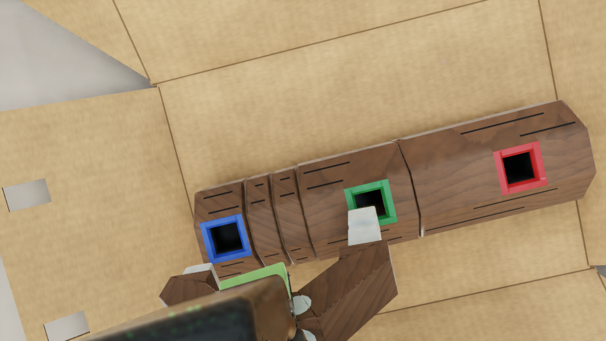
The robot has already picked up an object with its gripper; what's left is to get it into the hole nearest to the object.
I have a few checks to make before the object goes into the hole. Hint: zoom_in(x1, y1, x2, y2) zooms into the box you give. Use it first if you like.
zoom_in(290, 160, 410, 280)
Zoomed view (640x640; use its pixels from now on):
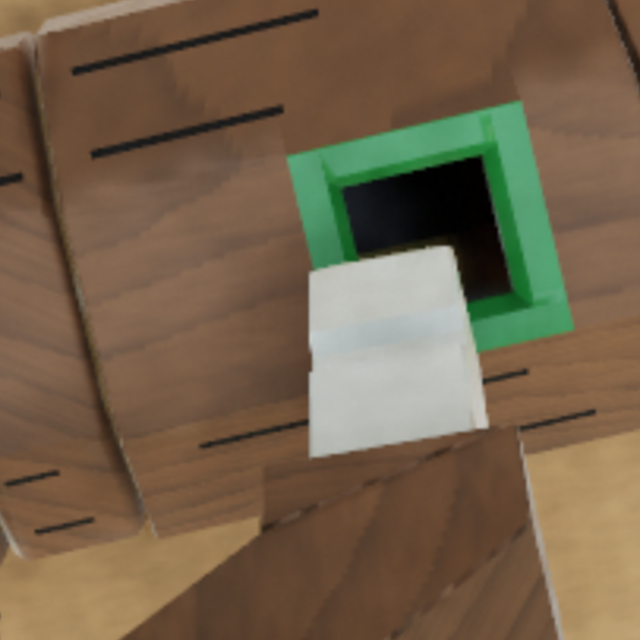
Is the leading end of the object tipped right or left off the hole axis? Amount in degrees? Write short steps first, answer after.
Leading end at x=393, y=300
30 mm back along its center line: x=408, y=504
If it were straight, that would be at x=438, y=385
The difference has a component of 25.5 px left
At about 13.97 px/mm, that's 25.5 / 13.97 = 1.8 mm
Its tail end leans asin(1.8 / 30) = 3° that way, so its leading end points right
Answer: 3° right
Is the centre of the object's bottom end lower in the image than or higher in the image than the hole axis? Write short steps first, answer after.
Leading end at x=393, y=300, hole at x=429, y=243
Gap along the axis ≈ 8.1 mm
Pushed straight in, it lands at x=383, y=281
Its miss has a component of 38.5 px down in the image
Scale that way ≈ 11.19 px/mm
Offset = 38.5 / 11.19 = 3.4 mm
Answer: lower
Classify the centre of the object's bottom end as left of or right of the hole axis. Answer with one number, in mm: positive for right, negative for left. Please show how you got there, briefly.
Leading end at x=393, y=300, hole at x=429, y=243
Gap along the axis ≈ 8.1 mm
Pushed straight in, it lands at x=383, y=281
Its miss has a component of 46.0 px left
Scale that way ≈ 11.39 px/mm
Offset = 46.0 / 11.39 = 4.0 mm
Answer: -4.0
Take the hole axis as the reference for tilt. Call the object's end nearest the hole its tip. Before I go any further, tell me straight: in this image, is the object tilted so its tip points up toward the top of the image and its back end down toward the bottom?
Yes
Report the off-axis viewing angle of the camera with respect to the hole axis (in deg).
12
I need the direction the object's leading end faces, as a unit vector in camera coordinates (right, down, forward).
[0.10, -0.39, 0.91]
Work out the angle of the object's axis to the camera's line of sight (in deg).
29
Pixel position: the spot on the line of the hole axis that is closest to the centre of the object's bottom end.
x=441, y=260
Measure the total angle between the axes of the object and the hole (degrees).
18
